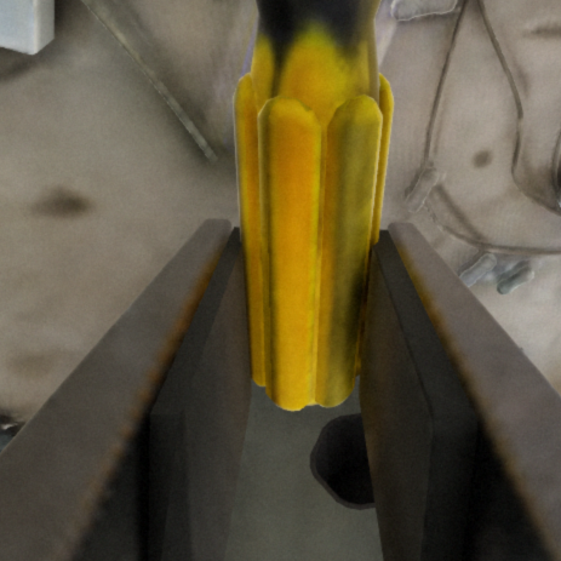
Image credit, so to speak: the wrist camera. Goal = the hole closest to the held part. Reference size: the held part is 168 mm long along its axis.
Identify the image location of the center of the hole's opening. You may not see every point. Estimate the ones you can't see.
(366, 457)
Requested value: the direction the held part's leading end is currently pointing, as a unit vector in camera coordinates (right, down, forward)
[-0.05, 0.78, 0.62]
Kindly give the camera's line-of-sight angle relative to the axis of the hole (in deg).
34 degrees
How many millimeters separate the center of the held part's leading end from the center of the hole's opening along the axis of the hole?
27 mm
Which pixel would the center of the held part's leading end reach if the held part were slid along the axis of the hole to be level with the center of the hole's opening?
(311, 471)
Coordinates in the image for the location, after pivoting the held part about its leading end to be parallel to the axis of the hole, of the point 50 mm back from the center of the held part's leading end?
(287, 77)
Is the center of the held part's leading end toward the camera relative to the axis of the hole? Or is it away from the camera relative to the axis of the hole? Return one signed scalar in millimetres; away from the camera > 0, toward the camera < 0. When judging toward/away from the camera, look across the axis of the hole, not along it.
-3
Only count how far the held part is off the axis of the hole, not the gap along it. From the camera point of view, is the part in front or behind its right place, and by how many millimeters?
In front, 3 mm
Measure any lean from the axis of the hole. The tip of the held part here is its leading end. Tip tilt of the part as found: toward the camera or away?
As found, the tip is tilted 2° toward the camera.
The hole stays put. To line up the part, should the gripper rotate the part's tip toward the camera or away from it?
Rotate the tip 2° away from the camera.
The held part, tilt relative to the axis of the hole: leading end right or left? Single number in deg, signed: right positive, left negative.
-3
